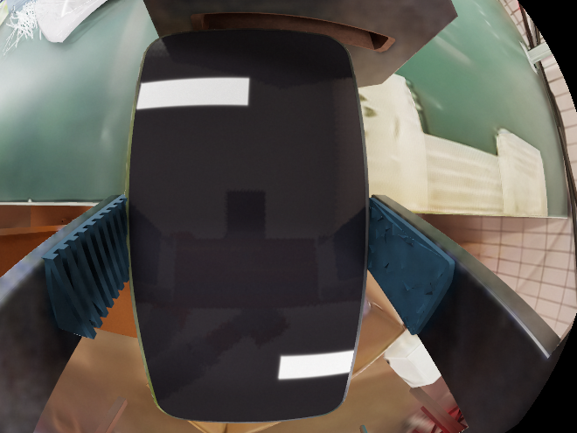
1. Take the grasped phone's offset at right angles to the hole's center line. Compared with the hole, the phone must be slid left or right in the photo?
Right

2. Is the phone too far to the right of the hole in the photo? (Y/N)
N

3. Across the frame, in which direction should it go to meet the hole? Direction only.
right

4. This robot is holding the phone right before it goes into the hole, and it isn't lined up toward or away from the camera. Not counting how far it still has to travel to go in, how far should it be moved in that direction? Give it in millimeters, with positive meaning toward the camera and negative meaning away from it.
-3.4 mm
